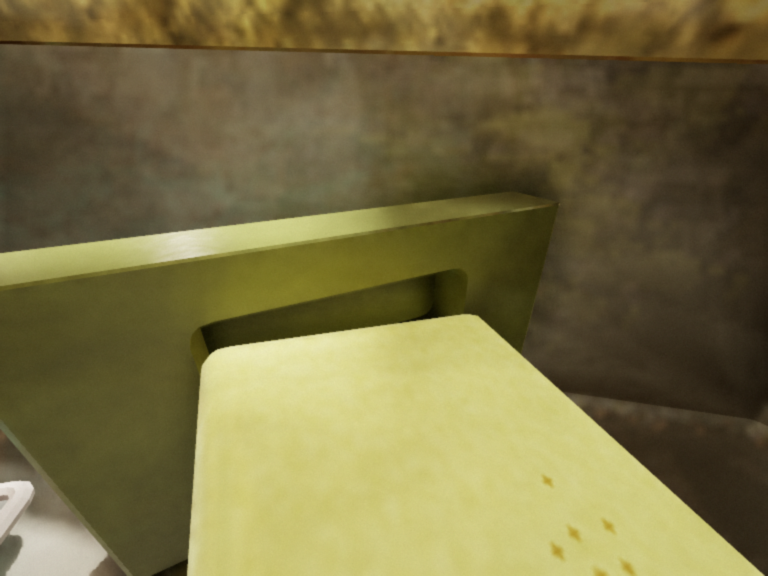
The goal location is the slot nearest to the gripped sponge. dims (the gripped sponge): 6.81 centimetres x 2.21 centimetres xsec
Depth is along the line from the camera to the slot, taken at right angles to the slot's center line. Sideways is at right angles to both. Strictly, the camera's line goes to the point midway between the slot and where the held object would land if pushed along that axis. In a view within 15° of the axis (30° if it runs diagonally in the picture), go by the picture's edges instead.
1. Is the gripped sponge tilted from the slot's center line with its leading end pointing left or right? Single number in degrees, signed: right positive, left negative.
3
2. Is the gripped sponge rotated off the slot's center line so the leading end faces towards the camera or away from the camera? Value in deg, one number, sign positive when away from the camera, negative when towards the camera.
-4
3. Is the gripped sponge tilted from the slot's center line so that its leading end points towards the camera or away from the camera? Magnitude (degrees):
towards, 4°
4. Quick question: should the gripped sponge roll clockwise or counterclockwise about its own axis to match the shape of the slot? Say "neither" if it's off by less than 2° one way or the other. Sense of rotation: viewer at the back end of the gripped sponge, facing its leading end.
counterclockwise
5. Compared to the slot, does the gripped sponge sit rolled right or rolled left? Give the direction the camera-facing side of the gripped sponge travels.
right
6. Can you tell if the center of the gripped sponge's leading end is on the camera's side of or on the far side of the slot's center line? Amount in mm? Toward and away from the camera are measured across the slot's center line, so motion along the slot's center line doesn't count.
far side, 3 mm
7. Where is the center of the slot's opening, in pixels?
(354,334)
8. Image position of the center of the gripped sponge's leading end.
(358,354)
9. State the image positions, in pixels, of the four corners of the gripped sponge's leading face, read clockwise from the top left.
(206,344), (471,309), (453,361), (216,411)
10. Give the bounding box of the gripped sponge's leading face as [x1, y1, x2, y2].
[206, 309, 471, 411]
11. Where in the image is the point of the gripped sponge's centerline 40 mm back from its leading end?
(445,525)
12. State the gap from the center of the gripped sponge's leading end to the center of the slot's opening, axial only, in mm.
5 mm
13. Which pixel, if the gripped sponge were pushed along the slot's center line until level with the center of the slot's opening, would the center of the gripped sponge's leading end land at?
(352,344)
